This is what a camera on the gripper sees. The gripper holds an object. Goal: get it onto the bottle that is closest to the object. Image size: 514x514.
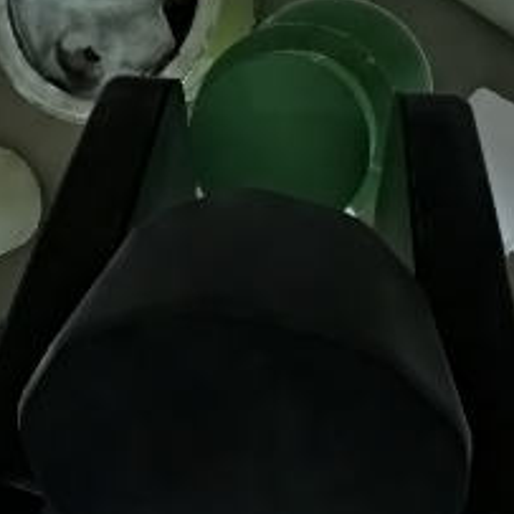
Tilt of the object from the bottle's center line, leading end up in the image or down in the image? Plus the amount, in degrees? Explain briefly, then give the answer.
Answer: Leading end at [262, 340]
10 mm back along its center line: [244, 438]
If it were straight, that would be at [229, 416]
The difference has a component of 21.4 px down in the image
At about 14.87 px/mm, that's 21.4 / 14.87 = 1.4 mm
Its tail end leans asin(1.4 / 10) = 8° that way, so its leading end points up in the image
Final answer: up, 8°
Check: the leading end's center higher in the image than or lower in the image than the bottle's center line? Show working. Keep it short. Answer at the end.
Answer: Leading end at [262, 340], bottle at [276, 147]
Gap along the axis ≈ 27.5 mm
Pushed straight on, it lands at [307, 232]
Its miss has a component of 84.6 px down in the image
Scale that way ≈ 9.06 px/mm
Offset = 84.6 / 9.06 = 9.3 mm
Final answer: lower
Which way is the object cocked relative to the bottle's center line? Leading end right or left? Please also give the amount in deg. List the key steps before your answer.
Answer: Leading end at [262, 340]
10 mm back along its center line: [244, 438]
If it were straight, that would be at [229, 416]
The difference has a component of 13.4 px right
At about 18.58 px/mm, that's 13.4 / 18.58 = 0.7 mm
Its tail end leans asin(0.7 / 10) = 4° that way, so its leading end points left
Final answer: left, 4°
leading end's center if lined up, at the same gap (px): [209, 206]
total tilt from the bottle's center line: 9°
